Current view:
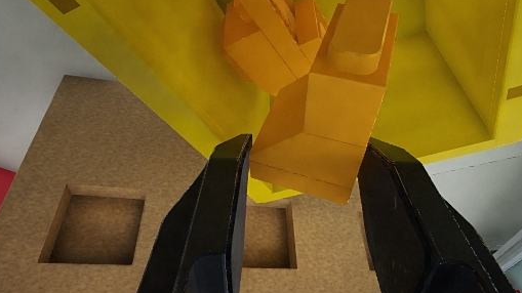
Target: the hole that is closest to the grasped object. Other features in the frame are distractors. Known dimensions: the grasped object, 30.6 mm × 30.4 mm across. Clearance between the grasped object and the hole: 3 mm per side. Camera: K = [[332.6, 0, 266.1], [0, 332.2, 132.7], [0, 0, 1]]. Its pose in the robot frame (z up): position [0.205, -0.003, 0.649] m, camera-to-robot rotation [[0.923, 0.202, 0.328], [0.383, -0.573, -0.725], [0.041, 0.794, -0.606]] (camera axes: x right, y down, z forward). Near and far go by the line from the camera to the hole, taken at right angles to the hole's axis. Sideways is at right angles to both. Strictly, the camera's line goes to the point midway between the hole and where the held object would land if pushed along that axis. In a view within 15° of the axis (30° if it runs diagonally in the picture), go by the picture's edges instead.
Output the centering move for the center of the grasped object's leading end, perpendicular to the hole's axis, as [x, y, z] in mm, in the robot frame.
[-2.9, -0.5, -0.7]
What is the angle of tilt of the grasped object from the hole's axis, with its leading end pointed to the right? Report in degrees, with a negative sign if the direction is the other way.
14
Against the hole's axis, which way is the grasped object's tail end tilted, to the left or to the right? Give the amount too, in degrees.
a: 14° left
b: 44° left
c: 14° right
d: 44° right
a
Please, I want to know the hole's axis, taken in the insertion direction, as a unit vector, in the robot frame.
[0.17, -0.99, 0.00]
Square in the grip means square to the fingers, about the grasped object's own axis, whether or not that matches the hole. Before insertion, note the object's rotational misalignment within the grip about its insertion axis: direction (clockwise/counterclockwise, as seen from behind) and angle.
Clockwise, 18°
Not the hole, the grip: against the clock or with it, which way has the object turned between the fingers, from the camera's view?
with
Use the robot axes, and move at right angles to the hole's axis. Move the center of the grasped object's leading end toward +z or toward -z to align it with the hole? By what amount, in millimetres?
0.7 mm -z
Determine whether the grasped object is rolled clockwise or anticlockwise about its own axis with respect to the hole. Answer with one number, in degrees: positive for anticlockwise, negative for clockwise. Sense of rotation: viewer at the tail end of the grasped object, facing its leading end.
-22
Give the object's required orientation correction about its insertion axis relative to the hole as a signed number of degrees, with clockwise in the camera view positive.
-22°
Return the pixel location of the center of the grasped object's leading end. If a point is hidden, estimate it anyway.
(309, 153)
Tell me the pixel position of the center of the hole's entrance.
(258, 229)
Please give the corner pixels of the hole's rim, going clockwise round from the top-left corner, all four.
(223, 194), (291, 198), (297, 269), (219, 267)
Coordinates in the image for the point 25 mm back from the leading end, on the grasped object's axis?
(316, 98)
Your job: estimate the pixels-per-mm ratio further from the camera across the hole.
1.9
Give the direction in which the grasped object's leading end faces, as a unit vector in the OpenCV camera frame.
[0.02, 0.65, 0.76]
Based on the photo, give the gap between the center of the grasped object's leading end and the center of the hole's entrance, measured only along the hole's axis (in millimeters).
69.8
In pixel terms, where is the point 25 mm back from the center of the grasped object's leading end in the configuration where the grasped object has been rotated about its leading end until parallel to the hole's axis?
(338, 103)
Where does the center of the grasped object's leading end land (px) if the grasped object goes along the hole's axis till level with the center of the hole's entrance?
(264, 231)
